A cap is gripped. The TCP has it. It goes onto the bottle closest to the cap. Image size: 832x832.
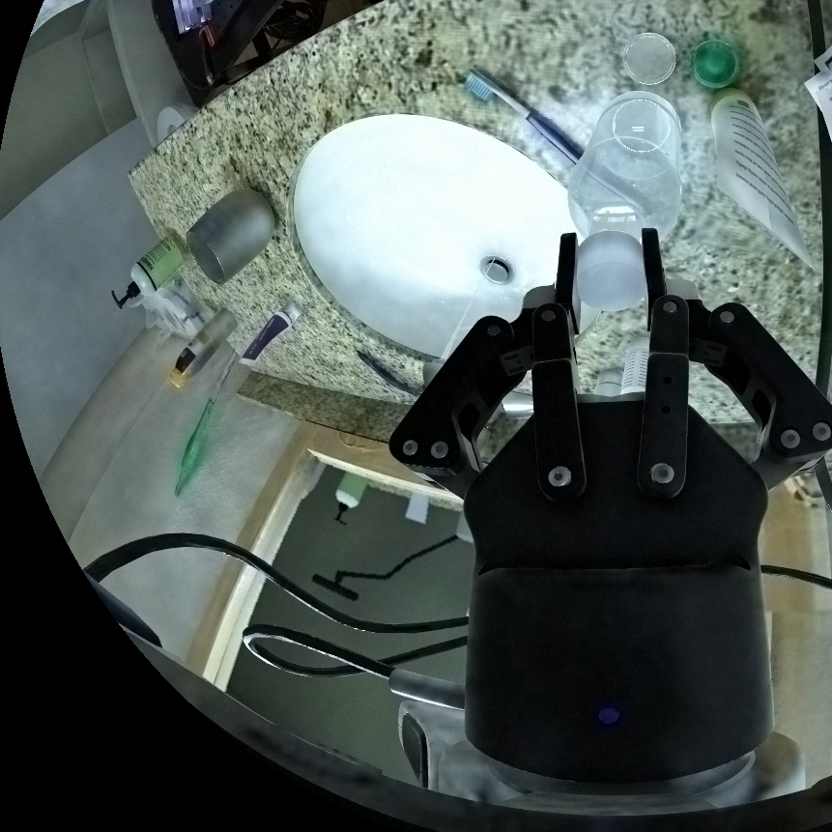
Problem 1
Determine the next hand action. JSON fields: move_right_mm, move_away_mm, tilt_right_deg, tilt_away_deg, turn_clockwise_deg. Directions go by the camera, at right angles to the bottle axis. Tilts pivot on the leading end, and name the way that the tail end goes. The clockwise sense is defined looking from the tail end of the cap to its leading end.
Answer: {"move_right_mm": 0.0, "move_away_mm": 0.0, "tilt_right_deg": -10, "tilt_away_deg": -2, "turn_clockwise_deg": 0}
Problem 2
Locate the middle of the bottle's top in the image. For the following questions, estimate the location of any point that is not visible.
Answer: [612, 251]
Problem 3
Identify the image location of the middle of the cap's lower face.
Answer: [610, 257]
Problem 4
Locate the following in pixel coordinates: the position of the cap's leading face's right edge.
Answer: [643, 261]
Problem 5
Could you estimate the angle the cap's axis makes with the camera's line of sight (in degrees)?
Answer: 41
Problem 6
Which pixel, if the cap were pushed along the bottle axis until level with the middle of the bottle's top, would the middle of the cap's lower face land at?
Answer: [611, 251]
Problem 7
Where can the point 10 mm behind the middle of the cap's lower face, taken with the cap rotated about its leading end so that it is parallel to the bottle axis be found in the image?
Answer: [606, 272]
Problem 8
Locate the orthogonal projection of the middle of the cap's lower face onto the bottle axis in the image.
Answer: [610, 257]
